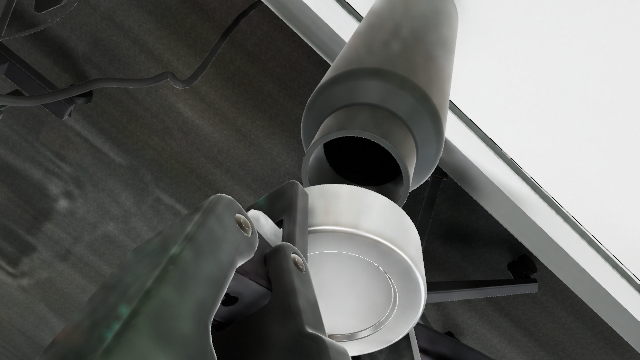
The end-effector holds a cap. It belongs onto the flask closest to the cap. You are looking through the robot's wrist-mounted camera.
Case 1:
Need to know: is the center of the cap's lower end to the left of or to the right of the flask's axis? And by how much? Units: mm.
Right, 3 mm
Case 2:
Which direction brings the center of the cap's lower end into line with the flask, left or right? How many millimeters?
Left, 3 mm
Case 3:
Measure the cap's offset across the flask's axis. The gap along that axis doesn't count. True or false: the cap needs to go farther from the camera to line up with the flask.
True
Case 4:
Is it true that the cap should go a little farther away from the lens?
Yes
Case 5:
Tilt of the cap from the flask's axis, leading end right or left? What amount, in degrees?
Left, 10.5°
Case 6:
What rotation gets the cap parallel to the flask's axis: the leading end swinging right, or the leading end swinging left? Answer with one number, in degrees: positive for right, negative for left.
10.5
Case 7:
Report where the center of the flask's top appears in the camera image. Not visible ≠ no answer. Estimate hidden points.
(354, 180)
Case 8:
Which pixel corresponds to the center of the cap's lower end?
(336, 251)
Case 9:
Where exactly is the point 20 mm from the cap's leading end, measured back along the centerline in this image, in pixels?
(333, 295)
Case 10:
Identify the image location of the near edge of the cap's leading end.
(360, 186)
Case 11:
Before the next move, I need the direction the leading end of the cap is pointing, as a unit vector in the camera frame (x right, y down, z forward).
[0.07, -0.56, 0.83]
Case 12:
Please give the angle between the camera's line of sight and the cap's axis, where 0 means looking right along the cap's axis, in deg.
41.5°
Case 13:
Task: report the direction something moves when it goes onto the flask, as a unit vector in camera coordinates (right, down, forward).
[0.24, -0.51, 0.82]
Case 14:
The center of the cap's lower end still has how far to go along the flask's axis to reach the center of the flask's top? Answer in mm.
58 mm
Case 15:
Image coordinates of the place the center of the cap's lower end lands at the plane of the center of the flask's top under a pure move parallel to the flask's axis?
(366, 167)
